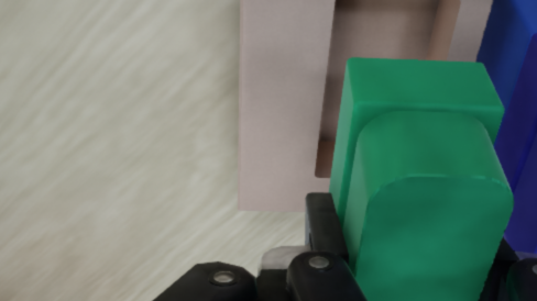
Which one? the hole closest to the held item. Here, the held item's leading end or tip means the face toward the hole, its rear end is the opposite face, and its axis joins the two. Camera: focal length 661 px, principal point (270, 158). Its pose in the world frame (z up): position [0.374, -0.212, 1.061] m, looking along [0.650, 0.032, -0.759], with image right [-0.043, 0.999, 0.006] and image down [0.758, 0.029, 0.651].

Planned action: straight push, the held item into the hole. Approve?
Yes. It's lined up and straight, so push it straight in.
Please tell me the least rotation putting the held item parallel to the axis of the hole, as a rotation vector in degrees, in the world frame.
[-1, 1, 0]
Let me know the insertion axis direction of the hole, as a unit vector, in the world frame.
[0.00, 0.00, -1.00]
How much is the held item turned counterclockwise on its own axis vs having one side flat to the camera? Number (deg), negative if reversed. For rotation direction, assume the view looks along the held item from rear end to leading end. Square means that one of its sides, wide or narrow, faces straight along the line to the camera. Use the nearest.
-18
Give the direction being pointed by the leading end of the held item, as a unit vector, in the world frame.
[0.02, 0.01, -1.00]
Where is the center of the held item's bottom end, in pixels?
(393, 164)
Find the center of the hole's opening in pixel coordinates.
(380, 97)
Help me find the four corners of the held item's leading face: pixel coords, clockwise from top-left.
(346, 56), (485, 61), (430, 250), (321, 246)
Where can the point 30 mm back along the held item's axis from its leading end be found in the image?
(412, 251)
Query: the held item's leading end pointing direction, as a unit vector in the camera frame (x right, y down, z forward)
[0.01, -0.64, 0.77]
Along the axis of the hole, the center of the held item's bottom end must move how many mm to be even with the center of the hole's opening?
30 mm
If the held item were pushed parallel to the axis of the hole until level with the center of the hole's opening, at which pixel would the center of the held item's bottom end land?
(378, 97)
